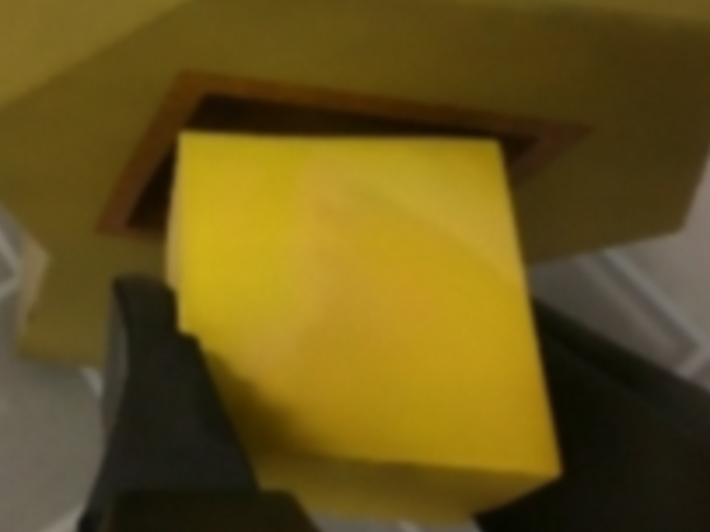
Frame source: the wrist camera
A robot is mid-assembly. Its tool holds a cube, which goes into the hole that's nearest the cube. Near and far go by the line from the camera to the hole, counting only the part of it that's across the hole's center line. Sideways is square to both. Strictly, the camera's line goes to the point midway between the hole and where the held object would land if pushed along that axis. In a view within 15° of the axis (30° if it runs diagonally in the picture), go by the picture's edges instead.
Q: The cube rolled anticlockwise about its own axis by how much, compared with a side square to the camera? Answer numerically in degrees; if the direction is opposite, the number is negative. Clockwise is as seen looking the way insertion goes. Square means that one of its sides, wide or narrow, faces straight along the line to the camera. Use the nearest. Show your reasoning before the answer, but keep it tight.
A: Across its leading end, its midline runs from (170,193) to (457,203)
Square to the camera, that would run from (171,205) to (463,190)
So it's rolled about 12° clockwise
So: -12
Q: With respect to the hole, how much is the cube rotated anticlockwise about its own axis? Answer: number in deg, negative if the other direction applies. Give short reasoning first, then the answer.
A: Across its leading end, its midline runs from (170,193) to (457,203)
Matched to the hole, that would run from (174,181) to (445,215)
So it's rolled about 12° anticlockwise
So: 12
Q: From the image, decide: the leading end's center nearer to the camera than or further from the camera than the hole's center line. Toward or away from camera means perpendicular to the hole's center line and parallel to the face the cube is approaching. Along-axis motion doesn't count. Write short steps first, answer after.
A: Leading end at (309,198), hole at (307,188)
Gap along the axis ≈ 2.5 mm
Pushed straight in, it lands at (308,180)
Its miss has a component of 7.7 px nearer to the camera
Scale that way ≈ 3.29 px/mm
Offset = 7.7 / 3.29 = 2.3 mm
So: nearer
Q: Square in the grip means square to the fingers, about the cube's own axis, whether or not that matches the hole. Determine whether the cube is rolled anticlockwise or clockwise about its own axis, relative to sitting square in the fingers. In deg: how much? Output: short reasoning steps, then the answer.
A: Across its leading end, its midline runs from (170,193) to (457,203)
Square in the fingers, that would run from (173,183) to (447,212)
So it's rolled about 10° anticlockwise
So: 10° anticlockwise
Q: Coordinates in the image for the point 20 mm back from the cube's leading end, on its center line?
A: (325,354)
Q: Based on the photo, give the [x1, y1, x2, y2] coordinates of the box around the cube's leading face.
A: [162, 127, 507, 256]
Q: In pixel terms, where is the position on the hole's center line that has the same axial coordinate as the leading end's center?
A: (309,205)
